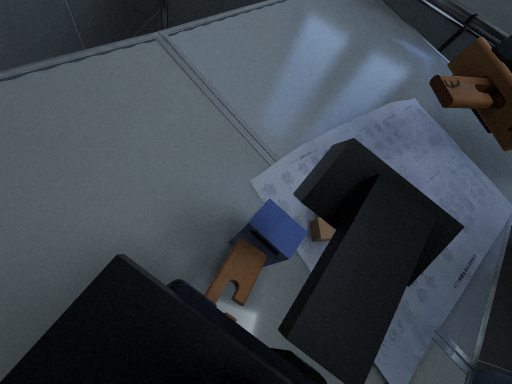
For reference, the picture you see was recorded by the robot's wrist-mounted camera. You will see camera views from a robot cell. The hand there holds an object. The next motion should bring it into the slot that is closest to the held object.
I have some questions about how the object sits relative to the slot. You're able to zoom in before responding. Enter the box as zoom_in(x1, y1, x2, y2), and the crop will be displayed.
zoom_in(200, 200, 320, 320)
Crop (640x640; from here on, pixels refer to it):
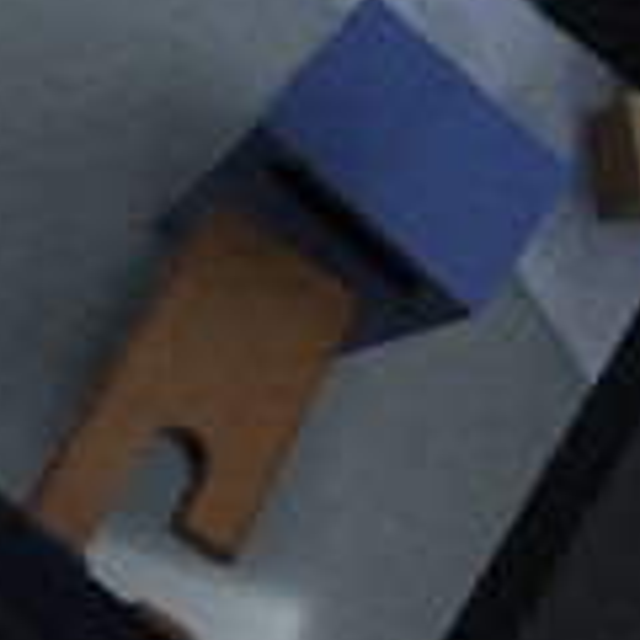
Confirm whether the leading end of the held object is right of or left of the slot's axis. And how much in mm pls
Left, 4.9 mm
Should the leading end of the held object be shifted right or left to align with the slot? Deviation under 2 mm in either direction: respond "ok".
Right
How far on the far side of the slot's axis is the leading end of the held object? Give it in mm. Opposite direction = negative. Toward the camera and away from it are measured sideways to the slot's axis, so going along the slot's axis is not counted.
6.6
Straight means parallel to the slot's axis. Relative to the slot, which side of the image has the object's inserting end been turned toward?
Left
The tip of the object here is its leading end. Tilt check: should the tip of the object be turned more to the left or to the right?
right
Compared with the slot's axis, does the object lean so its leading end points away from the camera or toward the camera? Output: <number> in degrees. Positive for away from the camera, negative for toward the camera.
9
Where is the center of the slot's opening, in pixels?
(345, 228)
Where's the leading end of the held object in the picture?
(280, 259)
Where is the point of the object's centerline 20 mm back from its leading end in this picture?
(218, 371)
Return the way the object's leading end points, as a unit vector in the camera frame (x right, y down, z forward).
[0.43, -0.64, 0.63]
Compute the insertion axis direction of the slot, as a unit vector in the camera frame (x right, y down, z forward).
[0.59, -0.64, 0.49]
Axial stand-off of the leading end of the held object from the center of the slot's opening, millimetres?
7.9 mm
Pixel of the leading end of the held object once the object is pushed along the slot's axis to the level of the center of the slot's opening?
(310, 220)
